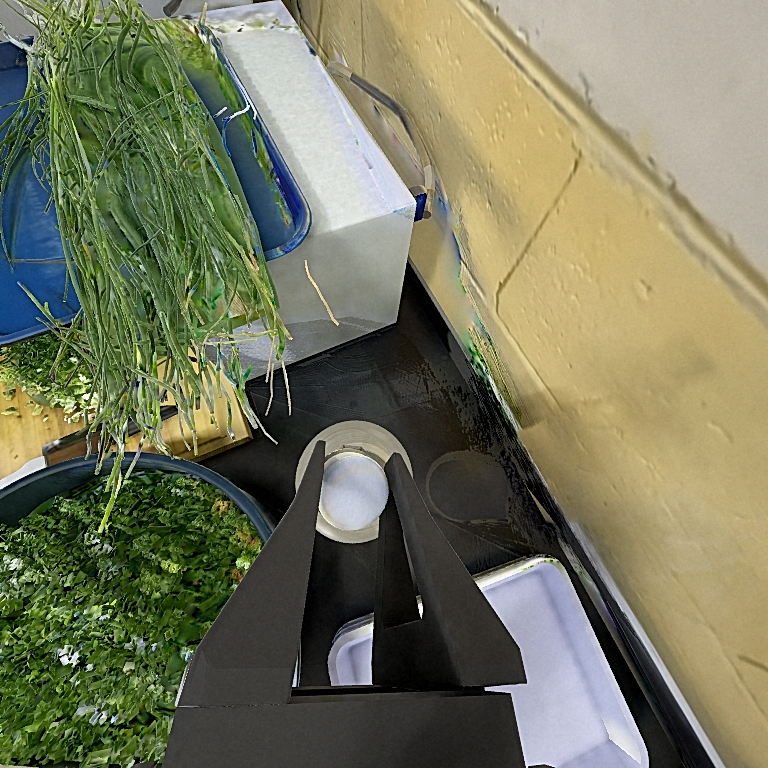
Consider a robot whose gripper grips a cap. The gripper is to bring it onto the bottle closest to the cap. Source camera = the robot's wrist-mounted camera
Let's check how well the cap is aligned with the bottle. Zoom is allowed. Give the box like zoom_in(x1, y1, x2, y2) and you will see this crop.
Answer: zoom_in(270, 420, 410, 560)
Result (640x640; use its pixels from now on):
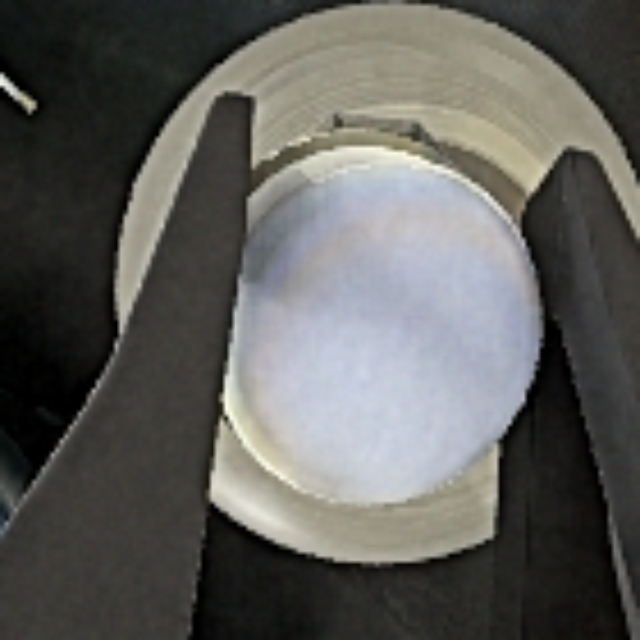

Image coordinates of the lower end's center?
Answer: x=352, y=295

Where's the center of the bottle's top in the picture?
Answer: x=363, y=221

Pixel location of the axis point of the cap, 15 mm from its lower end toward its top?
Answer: x=379, y=324

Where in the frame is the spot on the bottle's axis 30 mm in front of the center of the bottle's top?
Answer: x=349, y=195

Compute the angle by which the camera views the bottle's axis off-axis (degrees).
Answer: 5°

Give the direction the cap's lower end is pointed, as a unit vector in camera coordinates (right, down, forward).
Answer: [-0.27, 0.14, 0.95]

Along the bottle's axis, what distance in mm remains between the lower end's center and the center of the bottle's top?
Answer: Unclear from nearly end-on: roughly 16 to 34 mm. A look from the side would help.

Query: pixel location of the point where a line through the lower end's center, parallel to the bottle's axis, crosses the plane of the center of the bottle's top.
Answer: x=361, y=301

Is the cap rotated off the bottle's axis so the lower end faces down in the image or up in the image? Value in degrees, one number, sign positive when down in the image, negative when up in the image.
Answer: -11

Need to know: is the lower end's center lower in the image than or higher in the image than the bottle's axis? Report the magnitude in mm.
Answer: lower, 8.6 mm

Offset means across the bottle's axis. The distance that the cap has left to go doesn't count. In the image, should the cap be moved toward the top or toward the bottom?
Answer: Top

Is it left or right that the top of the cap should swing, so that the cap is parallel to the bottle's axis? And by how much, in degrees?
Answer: left, 13°

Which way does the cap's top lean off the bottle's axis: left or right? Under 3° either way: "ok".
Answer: right
